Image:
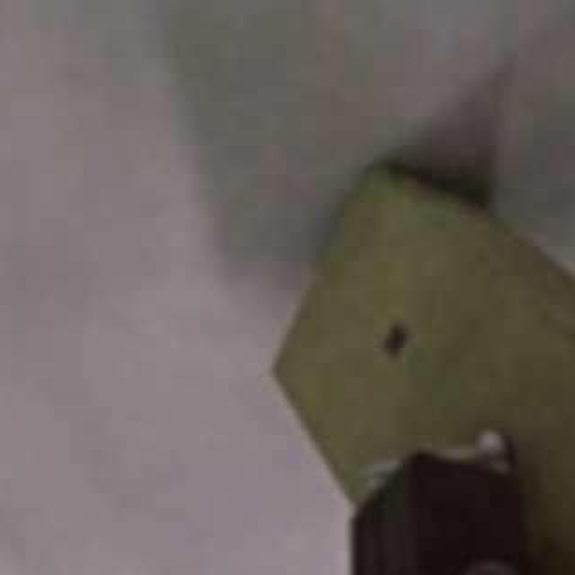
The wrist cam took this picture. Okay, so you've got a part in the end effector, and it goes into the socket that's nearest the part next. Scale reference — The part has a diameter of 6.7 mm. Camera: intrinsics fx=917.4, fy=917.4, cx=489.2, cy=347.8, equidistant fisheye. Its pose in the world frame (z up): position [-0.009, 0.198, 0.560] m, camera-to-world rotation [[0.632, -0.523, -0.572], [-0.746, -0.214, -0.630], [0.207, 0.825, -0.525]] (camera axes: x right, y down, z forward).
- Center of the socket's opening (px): [497, 460]
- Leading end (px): [493, 454]
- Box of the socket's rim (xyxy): [480, 434, 515, 486]
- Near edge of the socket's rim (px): [515, 463]
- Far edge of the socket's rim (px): [481, 457]
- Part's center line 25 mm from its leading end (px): [355, 480]
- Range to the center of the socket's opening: 14.0 cm
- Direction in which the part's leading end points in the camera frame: [0.72, -0.06, 0.69]
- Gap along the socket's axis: 3.1 mm
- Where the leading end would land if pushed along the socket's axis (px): [508, 457]
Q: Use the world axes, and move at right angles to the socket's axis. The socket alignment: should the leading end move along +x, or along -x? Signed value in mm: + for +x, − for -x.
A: -2.3
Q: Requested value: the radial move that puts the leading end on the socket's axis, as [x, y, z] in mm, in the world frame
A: [-2.3, 0.0, -0.7]
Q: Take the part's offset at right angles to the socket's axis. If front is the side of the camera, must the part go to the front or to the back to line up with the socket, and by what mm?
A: To the back, 2.3 mm.
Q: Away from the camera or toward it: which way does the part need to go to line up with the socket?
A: away
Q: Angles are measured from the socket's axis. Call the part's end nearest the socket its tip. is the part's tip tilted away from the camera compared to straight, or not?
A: yes
